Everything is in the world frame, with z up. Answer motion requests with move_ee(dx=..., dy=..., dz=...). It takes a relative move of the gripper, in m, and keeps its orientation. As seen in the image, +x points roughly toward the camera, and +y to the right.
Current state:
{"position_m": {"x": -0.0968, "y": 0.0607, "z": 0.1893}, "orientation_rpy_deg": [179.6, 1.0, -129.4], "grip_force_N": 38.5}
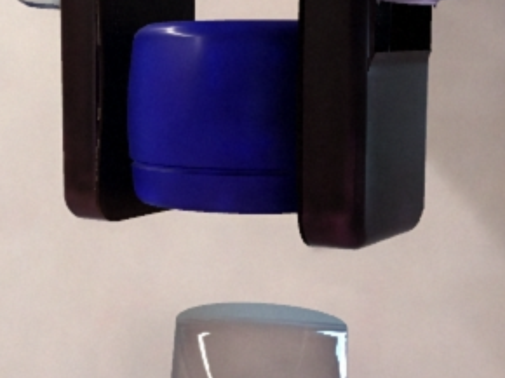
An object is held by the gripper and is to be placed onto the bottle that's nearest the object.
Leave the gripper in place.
move_ee(dx=0.0000, dy=0.0000, dz=0.0000)

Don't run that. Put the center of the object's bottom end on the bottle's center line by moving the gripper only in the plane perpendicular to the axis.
move_ee(dx=-0.0016, dy=0.0030, dz=0.0000)
